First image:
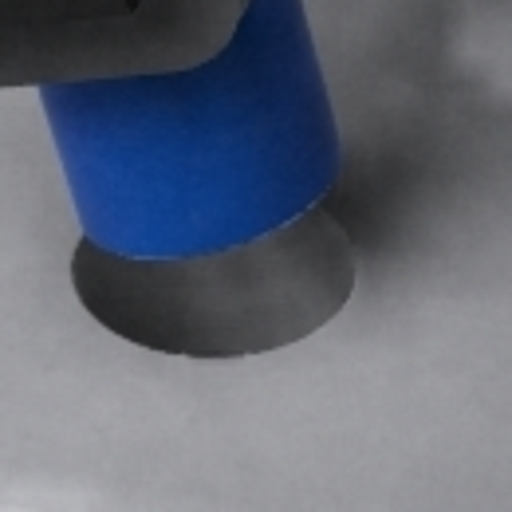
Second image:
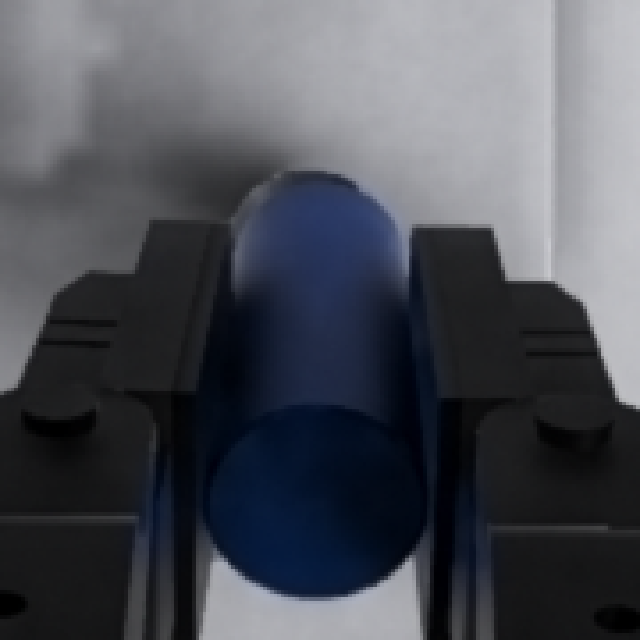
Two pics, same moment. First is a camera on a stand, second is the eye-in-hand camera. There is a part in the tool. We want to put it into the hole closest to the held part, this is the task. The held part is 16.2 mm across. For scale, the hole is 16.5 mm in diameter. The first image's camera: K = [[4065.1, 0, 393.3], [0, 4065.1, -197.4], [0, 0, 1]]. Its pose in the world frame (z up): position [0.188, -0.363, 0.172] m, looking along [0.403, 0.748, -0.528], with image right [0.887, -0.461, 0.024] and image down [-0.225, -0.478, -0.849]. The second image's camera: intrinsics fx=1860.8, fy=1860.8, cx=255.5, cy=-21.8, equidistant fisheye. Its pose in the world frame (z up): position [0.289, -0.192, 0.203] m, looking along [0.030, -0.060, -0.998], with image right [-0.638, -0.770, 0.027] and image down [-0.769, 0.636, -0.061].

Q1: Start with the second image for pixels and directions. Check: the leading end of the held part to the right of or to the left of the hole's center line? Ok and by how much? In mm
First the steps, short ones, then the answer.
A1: Leading end at [320, 260], hole at [309, 255]
Gap along the axis ≈ 6.2 mm
Pushed straight in, it lands at [316, 254]
Its miss has a component of 7.0 px to the right
Scale that way ≈ 10.11 px/mm
Offset = 7.0 / 10.11 = 0.7 mm
=> right, 0.7 mm
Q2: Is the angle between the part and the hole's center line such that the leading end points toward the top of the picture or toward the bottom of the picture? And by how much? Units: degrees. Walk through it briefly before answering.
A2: Leading end at [320, 260]
30 mm back along its center line: [318, 394]
If it were straight, that would be at [343, 294]
The difference has a component of 102.1 px toward the bottom of the picture
At about 12.34 px/mm, that's 102.1 / 12.34 = 8.3 mm
Its rear end leans asin(8.3 / 30) = 16° that way, so its leading end points toward the top of the picture
=> up, 16°
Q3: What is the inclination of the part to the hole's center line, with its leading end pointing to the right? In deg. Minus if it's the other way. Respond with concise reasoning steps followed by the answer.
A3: Leading end at [320, 260]
30 mm back along its center line: [318, 394]
If it were straight, that would be at [343, 294]
The difference has a component of 24.3 px to the left
At about 12.5 px/mm, that's 24.3 / 12.5 = 1.9 mm
Its rear end leans asin(1.9 / 30) = 4° that way, so its leading end points to the right
=> 4
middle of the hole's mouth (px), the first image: [214, 264]
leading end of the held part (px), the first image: [212, 188]
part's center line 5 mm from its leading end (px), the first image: [191, 116]
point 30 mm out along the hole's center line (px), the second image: [329, 286]
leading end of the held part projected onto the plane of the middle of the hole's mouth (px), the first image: [212, 271]
